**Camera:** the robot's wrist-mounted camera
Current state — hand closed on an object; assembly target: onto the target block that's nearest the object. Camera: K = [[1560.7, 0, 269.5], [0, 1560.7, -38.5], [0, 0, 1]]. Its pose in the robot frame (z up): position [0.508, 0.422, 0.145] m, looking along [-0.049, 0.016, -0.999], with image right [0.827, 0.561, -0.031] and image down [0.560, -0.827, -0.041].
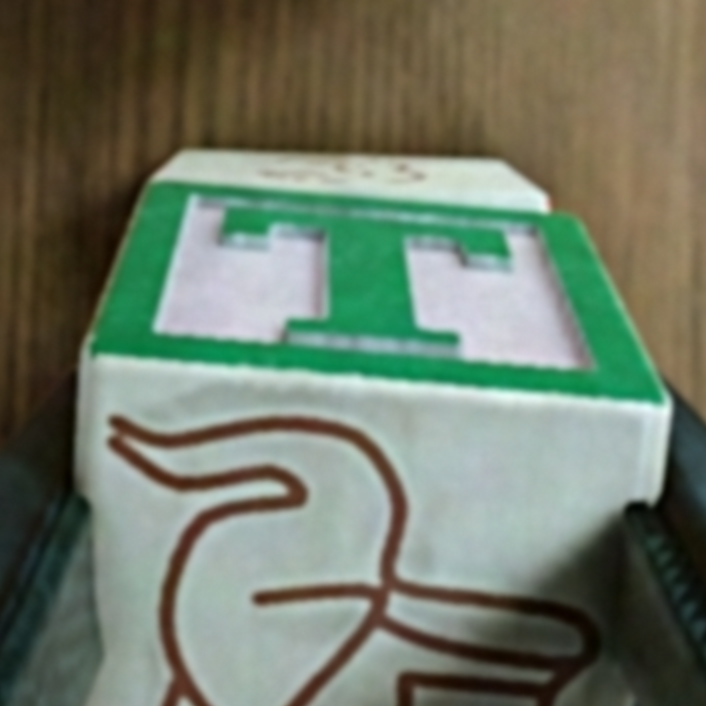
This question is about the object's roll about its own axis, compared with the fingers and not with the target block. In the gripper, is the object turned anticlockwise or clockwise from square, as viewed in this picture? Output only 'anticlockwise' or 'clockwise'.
clockwise

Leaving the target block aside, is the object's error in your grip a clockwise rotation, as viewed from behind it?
Yes
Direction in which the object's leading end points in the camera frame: [0.03, -0.16, 0.99]
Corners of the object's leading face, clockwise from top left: (146, 174), (580, 211), (533, 616), (119, 579)

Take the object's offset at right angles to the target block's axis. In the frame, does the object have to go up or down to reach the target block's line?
It has to go down in the frame.

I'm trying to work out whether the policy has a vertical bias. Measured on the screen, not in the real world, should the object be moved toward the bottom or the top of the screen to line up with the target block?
Bottom
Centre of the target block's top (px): (340, 393)
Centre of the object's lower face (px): (343, 399)

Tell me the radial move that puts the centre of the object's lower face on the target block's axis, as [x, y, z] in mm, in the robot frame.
[0.3, -0.8, 0.0]

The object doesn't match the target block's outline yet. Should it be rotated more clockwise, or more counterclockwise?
It should be rotated more counterclockwise.

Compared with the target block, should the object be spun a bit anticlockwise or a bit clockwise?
anticlockwise

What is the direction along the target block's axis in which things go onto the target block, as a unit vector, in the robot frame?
[0.00, 0.00, -1.00]

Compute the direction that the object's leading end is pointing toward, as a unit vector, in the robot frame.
[-0.11, 0.17, -0.98]
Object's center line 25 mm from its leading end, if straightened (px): (351, 512)

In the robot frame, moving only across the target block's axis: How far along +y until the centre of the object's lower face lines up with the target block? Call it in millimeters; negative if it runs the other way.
-1

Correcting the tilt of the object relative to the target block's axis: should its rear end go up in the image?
Yes

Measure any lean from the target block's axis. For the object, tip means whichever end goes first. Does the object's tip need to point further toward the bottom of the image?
Yes
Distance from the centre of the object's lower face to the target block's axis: 1 mm
